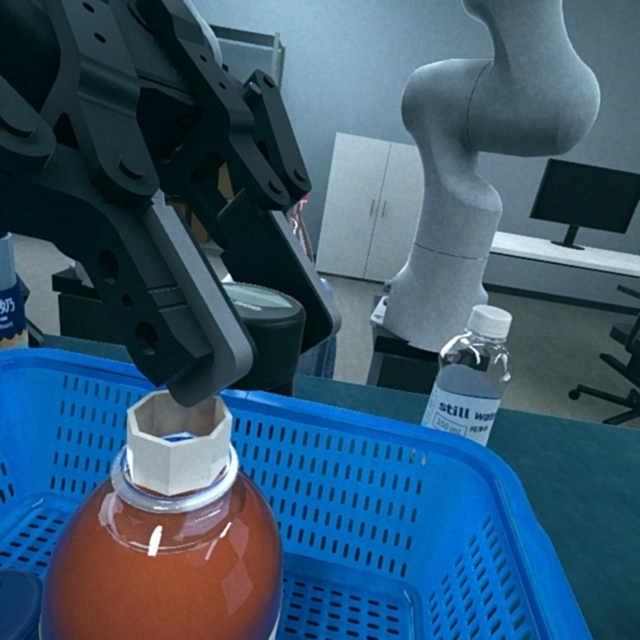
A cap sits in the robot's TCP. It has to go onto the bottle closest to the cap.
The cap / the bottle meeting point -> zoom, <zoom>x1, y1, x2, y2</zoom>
<zoom>10, 210, 380, 580</zoom>
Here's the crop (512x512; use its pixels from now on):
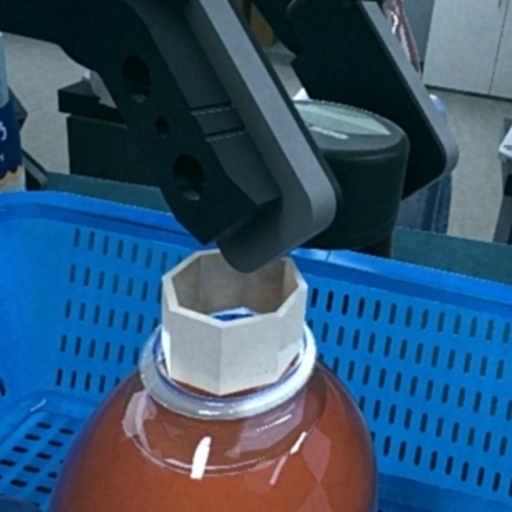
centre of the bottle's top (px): [236, 282]
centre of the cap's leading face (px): [314, 210]
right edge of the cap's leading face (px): [395, 218]
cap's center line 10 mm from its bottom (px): [322, 159]
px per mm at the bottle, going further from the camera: 3.3
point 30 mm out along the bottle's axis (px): [245, 126]
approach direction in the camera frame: [-0.16, 0.92, 0.36]
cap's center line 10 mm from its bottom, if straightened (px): [319, 160]
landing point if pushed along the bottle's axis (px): [308, 269]

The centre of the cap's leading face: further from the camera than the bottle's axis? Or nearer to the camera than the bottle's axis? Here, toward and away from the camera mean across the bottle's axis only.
further

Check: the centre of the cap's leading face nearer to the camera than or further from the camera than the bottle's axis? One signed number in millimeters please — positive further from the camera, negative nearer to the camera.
5

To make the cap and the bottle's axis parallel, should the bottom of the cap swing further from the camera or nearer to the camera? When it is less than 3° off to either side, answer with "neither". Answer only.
neither
